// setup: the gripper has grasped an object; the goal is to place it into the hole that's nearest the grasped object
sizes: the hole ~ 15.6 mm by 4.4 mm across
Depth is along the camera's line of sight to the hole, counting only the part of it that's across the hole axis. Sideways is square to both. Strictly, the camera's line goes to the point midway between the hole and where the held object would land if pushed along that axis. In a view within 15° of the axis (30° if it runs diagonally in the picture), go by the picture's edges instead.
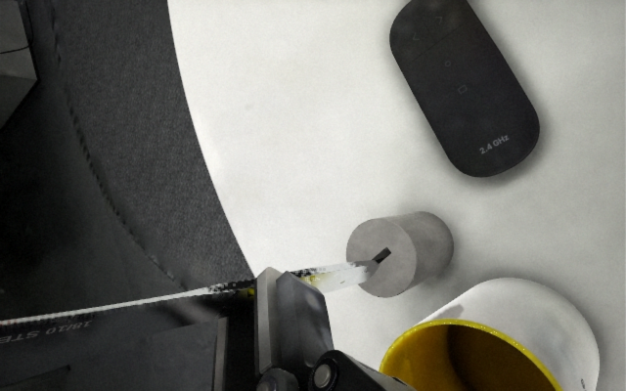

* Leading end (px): [372, 270]
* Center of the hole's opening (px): [379, 258]
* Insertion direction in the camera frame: [0.58, -0.04, 0.81]
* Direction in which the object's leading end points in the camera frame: [0.52, 0.06, 0.85]
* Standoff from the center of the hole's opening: 14 mm
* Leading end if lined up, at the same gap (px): [366, 262]
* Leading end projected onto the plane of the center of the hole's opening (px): [385, 265]
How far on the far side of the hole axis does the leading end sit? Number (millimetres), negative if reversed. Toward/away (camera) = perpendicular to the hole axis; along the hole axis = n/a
-2
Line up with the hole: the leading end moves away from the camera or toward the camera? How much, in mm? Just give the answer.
Away, 2 mm
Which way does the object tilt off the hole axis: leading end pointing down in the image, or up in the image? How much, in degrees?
Down, 4°
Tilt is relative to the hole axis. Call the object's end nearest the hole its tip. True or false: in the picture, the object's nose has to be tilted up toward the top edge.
True
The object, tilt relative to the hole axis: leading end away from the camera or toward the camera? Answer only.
Away
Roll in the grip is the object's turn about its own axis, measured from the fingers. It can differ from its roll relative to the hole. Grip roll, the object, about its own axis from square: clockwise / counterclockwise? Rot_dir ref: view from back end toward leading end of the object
Counterclockwise
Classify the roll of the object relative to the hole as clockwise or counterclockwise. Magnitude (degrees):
Counterclockwise, 11°
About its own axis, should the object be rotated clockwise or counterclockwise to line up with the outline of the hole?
Clockwise
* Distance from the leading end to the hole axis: 5 mm
